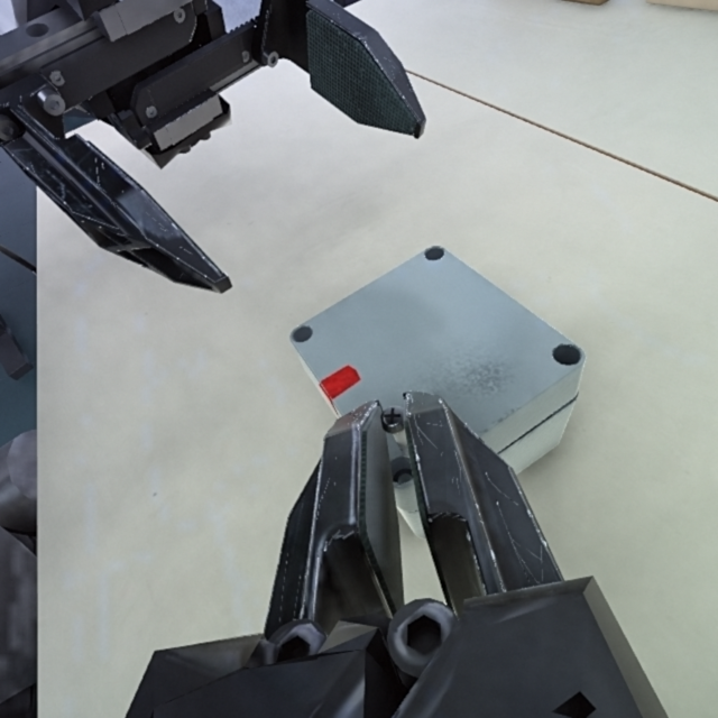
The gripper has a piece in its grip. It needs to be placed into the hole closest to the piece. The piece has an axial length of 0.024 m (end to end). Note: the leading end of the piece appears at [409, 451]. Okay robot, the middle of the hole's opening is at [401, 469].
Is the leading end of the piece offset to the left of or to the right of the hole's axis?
Right
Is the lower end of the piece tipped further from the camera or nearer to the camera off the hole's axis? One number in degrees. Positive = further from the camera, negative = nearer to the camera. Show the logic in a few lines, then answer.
Lower end at [409, 451]
20 mm back along its center line: [395, 422]
If it were straight, that would be at [399, 419]
The difference has a component of 1.9 px nearer to the camera
At about 3.52 px/mm, that's 1.9 / 3.52 = 0.5 mm
Its upper end leans asin(0.5 / 20) = 1° that way, so its lower end points further from the camera
Answer: 1
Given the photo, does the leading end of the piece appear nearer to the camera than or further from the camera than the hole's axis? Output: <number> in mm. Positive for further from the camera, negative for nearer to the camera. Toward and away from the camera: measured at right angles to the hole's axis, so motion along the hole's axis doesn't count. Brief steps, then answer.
Lower end at [409, 451], hole at [401, 469]
Gap along the axis ≈ 2.4 mm
Pushed straight in, it lands at [410, 455]
Its miss has a component of 10.1 px further from the camera
Scale that way ≈ 3.26 px/mm
Offset = 10.1 / 3.26 = 3.1 mm
Answer: 3.1
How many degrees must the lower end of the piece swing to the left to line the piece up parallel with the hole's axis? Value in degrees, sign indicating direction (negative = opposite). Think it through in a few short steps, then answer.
Lower end at [409, 451]
20 mm back along its center line: [395, 422]
If it were straight, that would be at [399, 419]
The difference has a component of 4.7 px to the left
At about 3.98 px/mm, that's 4.7 / 3.98 = 1.2 mm
Its upper end leans asin(1.2 / 20) = 3° that way, so its lower end points to the right
Answer: 3
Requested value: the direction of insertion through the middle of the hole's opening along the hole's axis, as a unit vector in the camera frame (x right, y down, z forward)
[0.22, 0.58, 0.78]
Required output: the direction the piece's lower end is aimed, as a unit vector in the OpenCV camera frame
[0.27, 0.54, 0.79]
